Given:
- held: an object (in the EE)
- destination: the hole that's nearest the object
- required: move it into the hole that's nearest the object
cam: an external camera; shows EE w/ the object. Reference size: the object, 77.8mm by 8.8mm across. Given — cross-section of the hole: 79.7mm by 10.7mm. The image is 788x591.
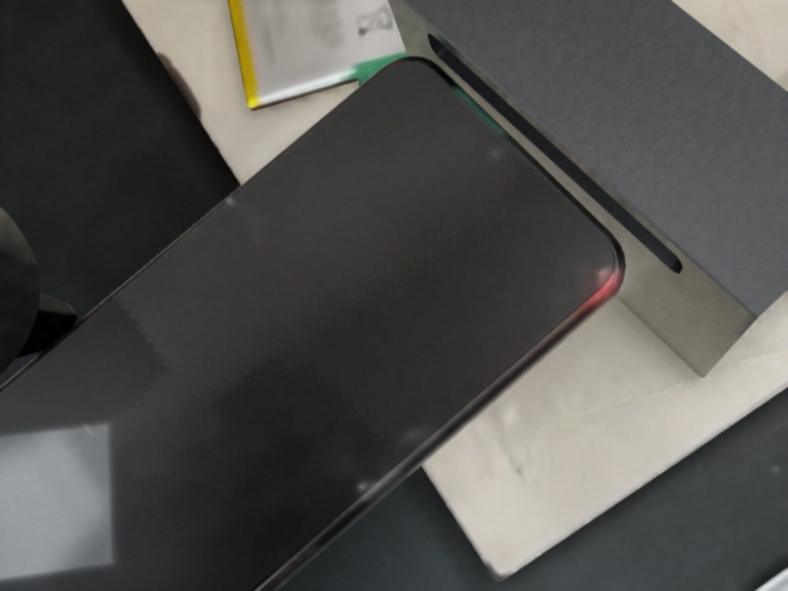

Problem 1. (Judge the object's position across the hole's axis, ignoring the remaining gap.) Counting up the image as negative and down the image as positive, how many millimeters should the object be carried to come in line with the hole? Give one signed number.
+3 mm
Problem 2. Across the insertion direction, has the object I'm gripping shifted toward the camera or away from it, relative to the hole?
It has shifted away from the camera.
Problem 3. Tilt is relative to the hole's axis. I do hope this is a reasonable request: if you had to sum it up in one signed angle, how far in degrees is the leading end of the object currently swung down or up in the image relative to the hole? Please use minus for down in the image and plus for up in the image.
-2.3°
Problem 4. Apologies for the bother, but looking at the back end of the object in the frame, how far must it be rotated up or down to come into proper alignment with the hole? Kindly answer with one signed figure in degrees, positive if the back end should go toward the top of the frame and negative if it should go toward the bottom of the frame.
-2.3°
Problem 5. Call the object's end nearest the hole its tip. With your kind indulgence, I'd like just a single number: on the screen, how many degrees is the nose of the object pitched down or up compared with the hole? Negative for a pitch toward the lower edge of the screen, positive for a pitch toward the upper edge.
-2.3°
